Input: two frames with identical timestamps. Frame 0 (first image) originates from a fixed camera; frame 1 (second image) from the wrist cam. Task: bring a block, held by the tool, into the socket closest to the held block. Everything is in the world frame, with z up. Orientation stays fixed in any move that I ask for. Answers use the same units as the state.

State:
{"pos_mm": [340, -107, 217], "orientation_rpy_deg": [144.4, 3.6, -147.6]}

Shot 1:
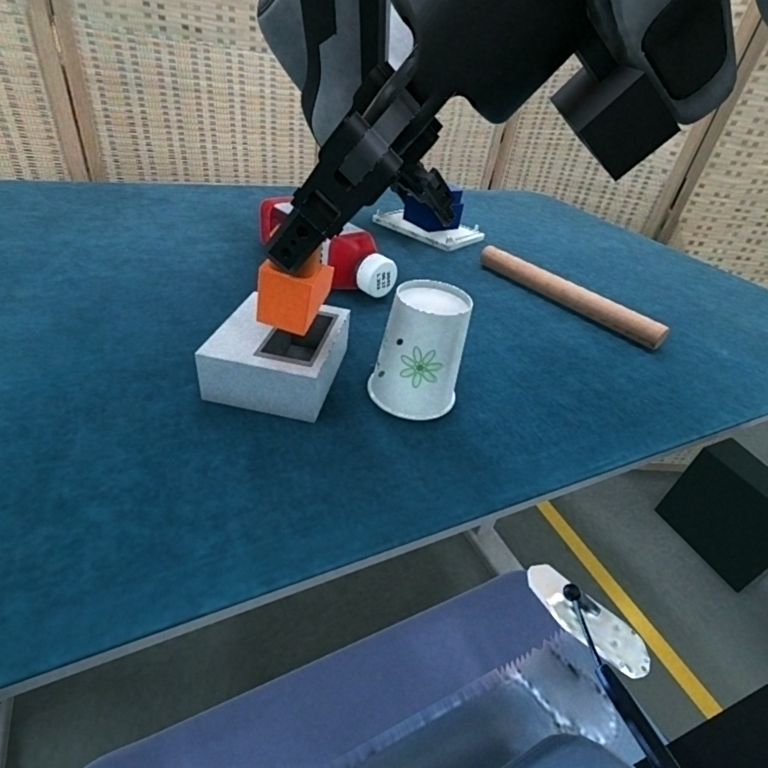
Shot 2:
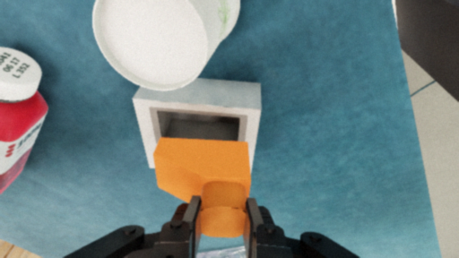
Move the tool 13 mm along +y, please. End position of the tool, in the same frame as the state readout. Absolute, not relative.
[340, -94, 217]
